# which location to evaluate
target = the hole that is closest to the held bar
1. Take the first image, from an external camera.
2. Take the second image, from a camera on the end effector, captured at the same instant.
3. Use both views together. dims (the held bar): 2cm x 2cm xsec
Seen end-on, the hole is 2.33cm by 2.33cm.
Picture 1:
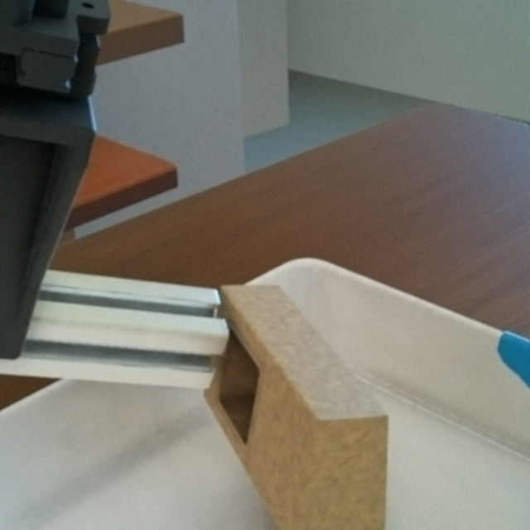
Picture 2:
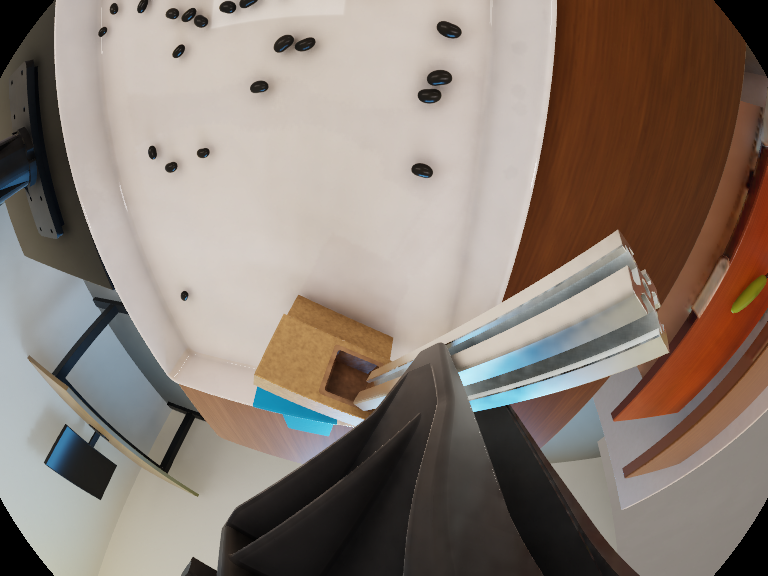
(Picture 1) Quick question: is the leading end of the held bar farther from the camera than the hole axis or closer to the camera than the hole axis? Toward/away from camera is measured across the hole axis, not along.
Farther

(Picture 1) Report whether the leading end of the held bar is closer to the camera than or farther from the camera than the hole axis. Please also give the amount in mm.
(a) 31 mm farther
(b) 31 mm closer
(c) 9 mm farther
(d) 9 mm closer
c

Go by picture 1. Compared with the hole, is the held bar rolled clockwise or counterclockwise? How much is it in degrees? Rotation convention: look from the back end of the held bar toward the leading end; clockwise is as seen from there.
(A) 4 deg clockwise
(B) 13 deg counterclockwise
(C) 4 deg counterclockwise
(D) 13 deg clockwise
D

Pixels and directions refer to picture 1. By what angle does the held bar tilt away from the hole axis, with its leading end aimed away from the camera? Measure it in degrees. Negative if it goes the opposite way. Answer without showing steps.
-1

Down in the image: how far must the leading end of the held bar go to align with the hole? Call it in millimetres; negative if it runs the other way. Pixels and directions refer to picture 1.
13

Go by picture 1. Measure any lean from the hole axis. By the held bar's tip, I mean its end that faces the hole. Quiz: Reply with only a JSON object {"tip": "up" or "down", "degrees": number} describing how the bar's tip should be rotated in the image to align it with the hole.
{"tip": "up", "degrees": 7}

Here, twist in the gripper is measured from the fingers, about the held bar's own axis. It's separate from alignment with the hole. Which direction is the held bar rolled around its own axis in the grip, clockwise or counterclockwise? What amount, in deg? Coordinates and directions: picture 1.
Clockwise, 1 deg
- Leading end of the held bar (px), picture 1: [211, 338]
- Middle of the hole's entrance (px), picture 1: [238, 385]
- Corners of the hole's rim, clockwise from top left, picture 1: [230, 326], [260, 370], [246, 447], [218, 399]
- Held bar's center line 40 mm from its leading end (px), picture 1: [65, 325]
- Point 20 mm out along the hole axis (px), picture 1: [165, 389]
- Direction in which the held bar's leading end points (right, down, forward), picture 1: [0.92, 0.12, 0.36]
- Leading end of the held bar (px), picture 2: [379, 397]
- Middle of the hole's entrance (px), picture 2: [353, 378]
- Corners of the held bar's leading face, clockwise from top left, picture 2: [372, 369], [403, 392], [385, 425], [352, 403]
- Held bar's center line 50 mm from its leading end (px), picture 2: [441, 378]
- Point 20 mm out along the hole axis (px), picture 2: [367, 364]
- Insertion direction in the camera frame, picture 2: [-0.40, 0.54, 0.74]
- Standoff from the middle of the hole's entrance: 4 mm
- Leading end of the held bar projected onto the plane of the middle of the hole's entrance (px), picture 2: [376, 399]
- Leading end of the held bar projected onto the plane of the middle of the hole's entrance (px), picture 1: [224, 338]
